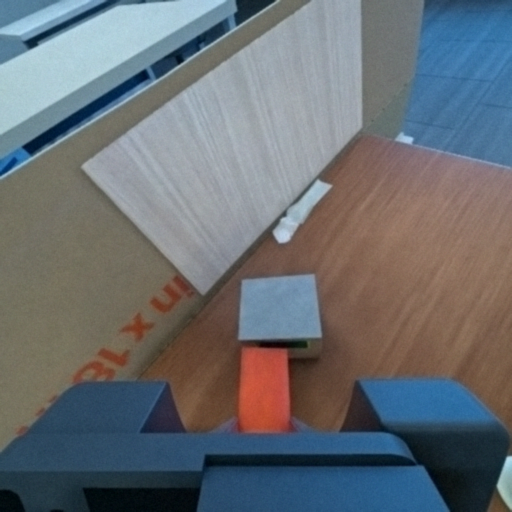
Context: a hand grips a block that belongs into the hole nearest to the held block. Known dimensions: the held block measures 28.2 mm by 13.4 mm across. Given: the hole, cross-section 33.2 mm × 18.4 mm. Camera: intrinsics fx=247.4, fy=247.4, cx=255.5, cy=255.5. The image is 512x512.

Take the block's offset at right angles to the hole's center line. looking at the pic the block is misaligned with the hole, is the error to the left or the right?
to the left
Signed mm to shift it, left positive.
-11.5 mm
